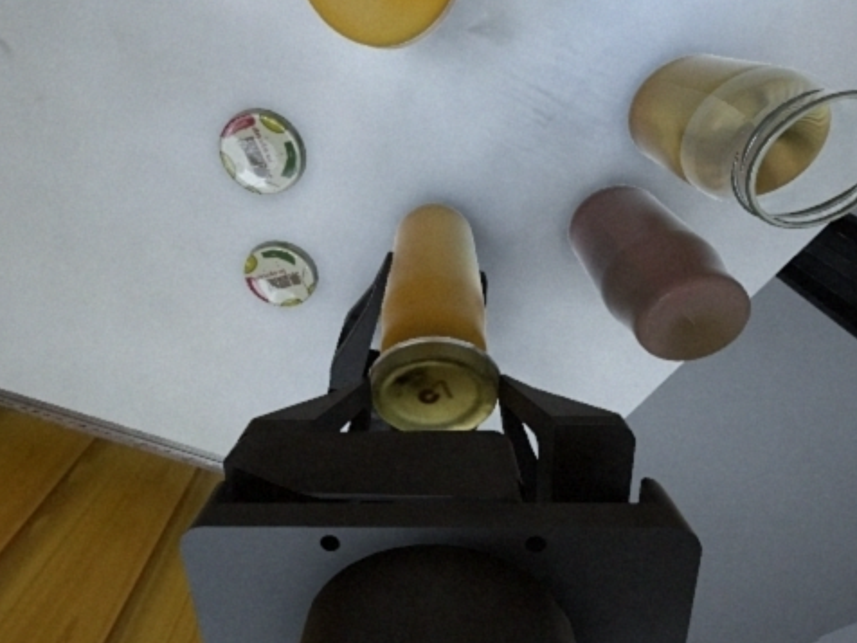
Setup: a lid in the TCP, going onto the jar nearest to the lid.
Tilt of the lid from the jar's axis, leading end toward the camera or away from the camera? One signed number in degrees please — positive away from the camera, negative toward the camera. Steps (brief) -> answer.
Leading end at (434, 382)
10 mm back along its center line: (434, 400)
If it were straight, that would be at (434, 399)
The difference has a component of 1.3 px away from the camera
At about 1.67 px/mm, that's 1.3 / 1.67 = 0.8 mm
Its tail end leans asin(0.8 / 10) = 5° that way, so its leading end points toward the camera
Answer: -5
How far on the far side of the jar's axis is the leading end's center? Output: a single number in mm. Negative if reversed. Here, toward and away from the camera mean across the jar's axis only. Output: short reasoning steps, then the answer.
Leading end at (434, 382), jar at (433, 362)
Gap along the axis ≈ 15.3 mm
Pushed straight on, it lands at (434, 358)
Its miss has a component of 3.7 px toward the camera
Scale that way ≈ 1.59 px/mm
Offset = 3.7 / 1.59 = 2.3 mm
Answer: -2.3
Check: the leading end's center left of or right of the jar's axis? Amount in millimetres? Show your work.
Leading end at (434, 382), jar at (433, 362)
Gap along the axis ≈ 15.3 mm
Pushed straight on, it lands at (434, 358)
Its miss has a component of 1.1 px right
Scale that way ≈ 2.1 px/mm
Offset = 1.1 / 2.1 = 0.5 mm
Answer: Right, 0.5 mm
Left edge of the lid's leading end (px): (368, 382)
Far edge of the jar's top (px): (433, 398)
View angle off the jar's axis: 43°
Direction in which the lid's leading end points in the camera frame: [0.03, -0.57, 0.82]
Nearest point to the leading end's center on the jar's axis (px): (433, 386)
